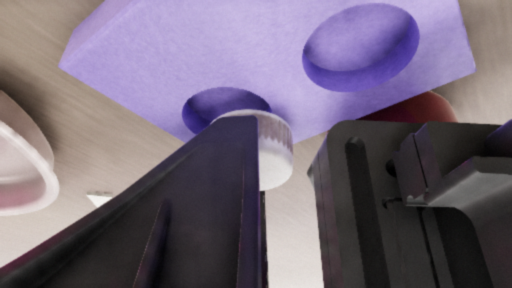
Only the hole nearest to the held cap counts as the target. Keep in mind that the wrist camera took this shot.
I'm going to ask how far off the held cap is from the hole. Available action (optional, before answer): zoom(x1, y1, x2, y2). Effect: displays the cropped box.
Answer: zoom(170, 30, 370, 230)
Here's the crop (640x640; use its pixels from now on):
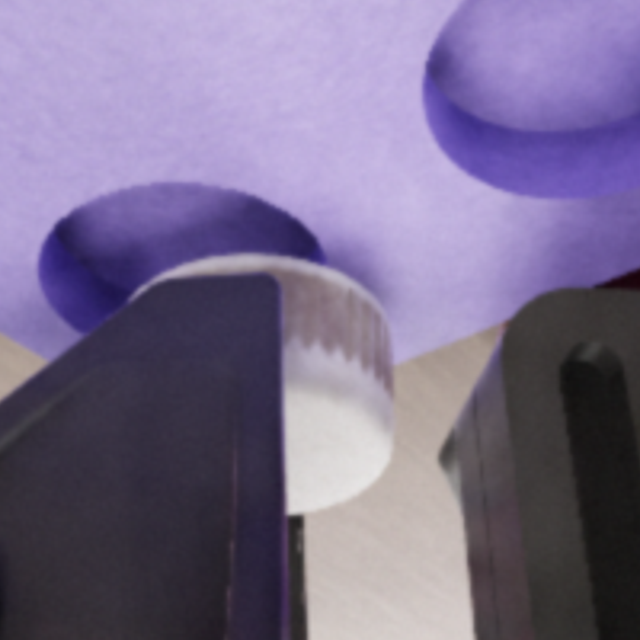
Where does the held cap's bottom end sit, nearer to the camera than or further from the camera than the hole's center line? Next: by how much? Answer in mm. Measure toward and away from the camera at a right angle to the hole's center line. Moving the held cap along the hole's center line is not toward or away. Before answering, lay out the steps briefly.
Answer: Leading end at [254, 339], hole at [185, 283]
Gap along the axis ≈ 2.3 mm
Pushed straight in, it lands at [254, 323]
Its miss has a component of 38.6 px further from the camera
Scale that way ≈ 5.48 px/mm
Offset = 38.6 / 5.48 = 7.0 mm
Answer: Further, 7.0 mm
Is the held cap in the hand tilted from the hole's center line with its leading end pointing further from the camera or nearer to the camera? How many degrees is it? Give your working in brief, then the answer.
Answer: Leading end at [254, 339]
10 mm back along its center line: [253, 416]
If it were straight, that would be at [254, 417]
The difference has a component of 0.3 px nearer to the camera
At about 4.84 px/mm, that's 0.3 / 4.84 = 0.1 mm
Its back end leans asin(0.1 / 10) = 1° that way, so its leading end points further from the camera
Answer: Further, 1°
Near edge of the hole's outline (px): [182, 182]
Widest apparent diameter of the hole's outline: 292 px
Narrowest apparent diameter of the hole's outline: 179 px
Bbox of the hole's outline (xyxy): [37, 183, 329, 362]
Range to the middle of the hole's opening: 11.6 cm
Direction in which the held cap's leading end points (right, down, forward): [0.01, -0.83, 0.56]
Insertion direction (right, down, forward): [-0.01, -0.83, 0.55]
